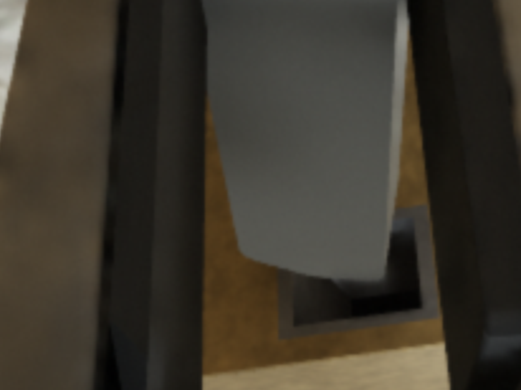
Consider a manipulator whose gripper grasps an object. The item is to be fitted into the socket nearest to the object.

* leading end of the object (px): [321, 229]
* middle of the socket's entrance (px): [354, 270]
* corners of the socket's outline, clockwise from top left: [290, 235], [413, 216], [422, 308], [293, 326]
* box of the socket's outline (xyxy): [290, 216, 422, 326]
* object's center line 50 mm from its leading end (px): [310, 41]
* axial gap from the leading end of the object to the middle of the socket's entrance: 23.3 mm
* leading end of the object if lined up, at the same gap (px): [308, 218]
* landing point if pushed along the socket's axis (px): [365, 280]

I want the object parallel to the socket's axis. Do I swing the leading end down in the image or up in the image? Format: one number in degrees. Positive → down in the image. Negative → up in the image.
-1

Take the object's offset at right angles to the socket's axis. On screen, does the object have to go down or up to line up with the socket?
Up

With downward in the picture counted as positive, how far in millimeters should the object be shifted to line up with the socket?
-1.5 mm

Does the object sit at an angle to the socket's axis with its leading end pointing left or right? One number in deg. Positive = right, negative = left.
-15

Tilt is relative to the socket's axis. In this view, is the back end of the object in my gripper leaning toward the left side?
No

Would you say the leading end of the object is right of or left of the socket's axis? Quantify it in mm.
right, 1.7 mm

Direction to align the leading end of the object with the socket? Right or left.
left

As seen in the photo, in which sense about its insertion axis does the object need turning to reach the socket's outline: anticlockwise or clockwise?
anticlockwise
